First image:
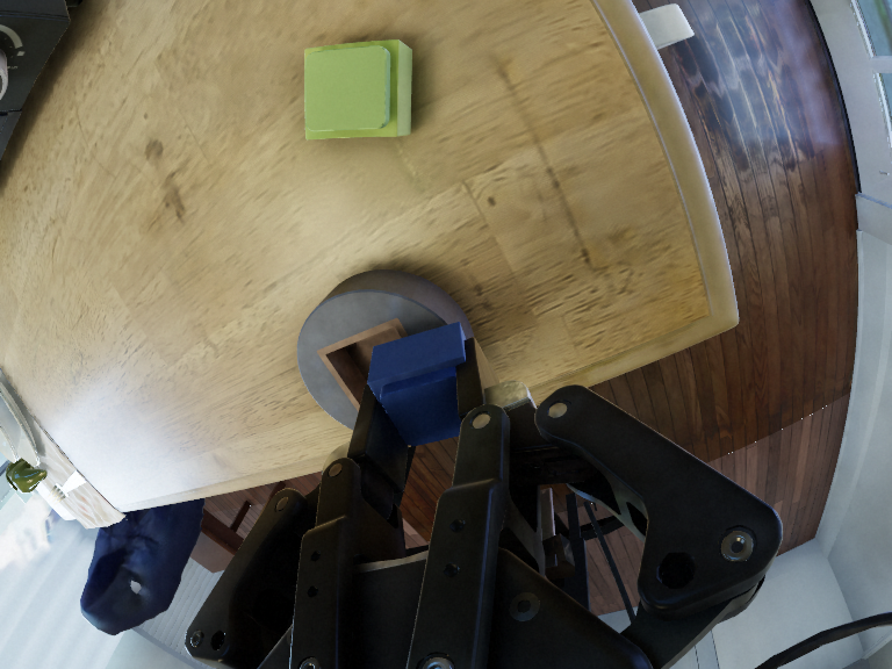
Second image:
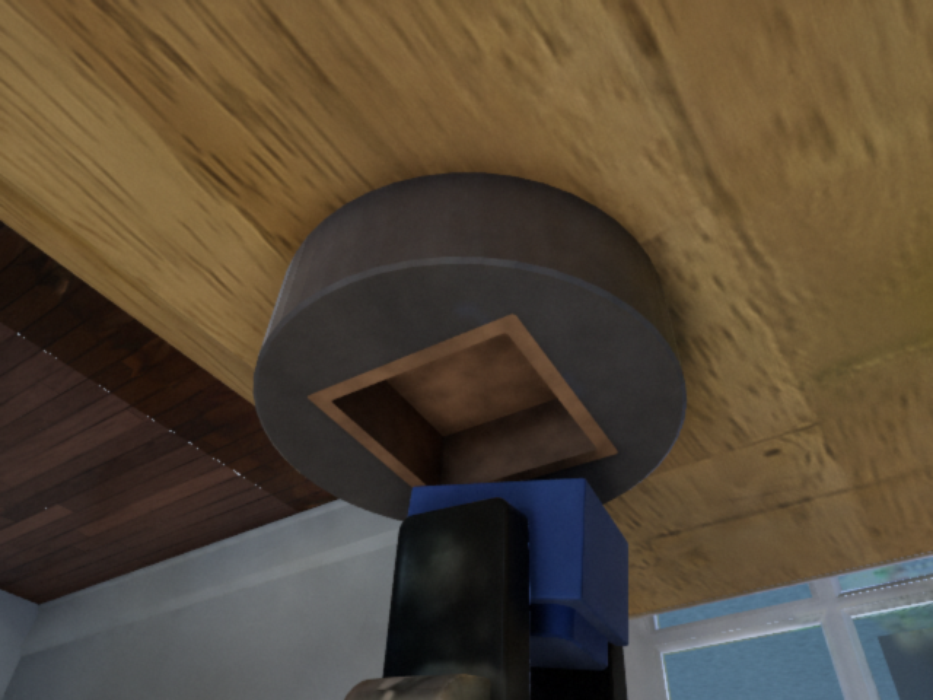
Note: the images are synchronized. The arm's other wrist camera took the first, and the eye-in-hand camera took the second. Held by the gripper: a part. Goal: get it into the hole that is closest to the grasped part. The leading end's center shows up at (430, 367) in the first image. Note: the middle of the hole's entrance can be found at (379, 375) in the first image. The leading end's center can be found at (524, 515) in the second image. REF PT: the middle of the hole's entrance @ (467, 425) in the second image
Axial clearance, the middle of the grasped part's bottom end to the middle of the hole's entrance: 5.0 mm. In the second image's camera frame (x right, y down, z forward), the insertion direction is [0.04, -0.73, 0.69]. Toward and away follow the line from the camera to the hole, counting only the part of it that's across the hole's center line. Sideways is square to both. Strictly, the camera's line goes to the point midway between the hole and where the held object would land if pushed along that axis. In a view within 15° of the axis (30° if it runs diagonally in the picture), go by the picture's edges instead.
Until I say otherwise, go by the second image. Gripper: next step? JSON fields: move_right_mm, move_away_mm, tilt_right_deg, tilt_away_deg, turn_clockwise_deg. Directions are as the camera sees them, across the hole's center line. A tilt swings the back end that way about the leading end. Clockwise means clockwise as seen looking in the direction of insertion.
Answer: {"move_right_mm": -10.3, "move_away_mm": -20.7, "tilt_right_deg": 5, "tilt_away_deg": -11, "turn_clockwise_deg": -9}
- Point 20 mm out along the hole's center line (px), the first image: (365, 407)
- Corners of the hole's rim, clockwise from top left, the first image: (325, 354), (394, 326), (435, 395), (367, 415)
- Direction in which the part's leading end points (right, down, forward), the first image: [-0.04, -0.57, 0.82]
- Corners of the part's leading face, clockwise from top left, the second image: (411, 486), (585, 477), (628, 542), (479, 544)
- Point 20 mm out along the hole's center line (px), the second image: (462, 531)
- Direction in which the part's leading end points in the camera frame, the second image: [0.12, -0.83, 0.54]
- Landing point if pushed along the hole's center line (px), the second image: (524, 492)
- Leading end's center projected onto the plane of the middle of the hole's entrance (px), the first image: (432, 360)
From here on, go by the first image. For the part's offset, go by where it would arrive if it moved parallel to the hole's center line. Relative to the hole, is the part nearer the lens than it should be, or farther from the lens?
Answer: Nearer
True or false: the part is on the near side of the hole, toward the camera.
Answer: True
